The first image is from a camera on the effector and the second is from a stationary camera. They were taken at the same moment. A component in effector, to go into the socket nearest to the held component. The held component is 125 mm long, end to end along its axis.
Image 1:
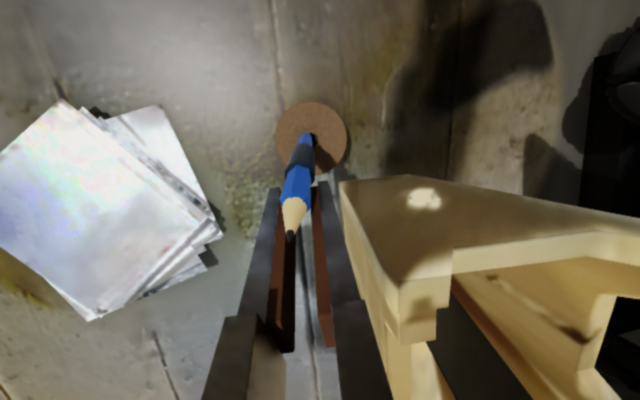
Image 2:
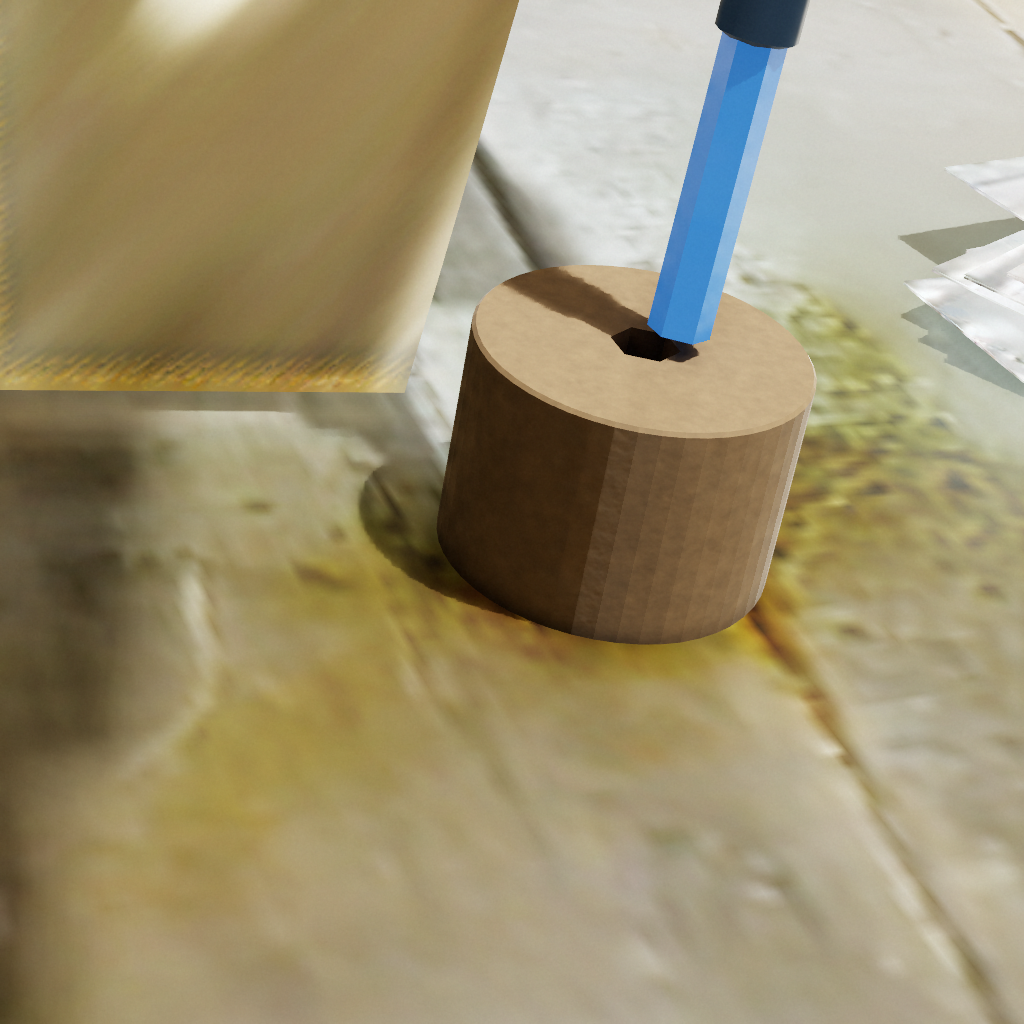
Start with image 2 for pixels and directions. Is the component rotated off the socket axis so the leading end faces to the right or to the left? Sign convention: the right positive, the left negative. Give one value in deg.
-2

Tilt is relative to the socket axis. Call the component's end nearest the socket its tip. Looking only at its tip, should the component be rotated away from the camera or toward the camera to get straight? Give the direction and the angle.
Away from the camera, 8°
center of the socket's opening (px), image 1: (311, 140)
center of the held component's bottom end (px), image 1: (305, 139)
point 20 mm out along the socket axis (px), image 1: (313, 142)
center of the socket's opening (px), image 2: (645, 344)
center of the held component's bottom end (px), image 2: (678, 332)
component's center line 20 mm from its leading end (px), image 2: (712, 203)
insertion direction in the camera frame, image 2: [-0.16, 0.84, 0.52]
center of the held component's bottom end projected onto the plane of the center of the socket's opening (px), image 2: (674, 348)
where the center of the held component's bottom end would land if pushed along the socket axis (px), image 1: (305, 139)

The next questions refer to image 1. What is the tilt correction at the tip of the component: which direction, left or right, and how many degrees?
Left, 5°
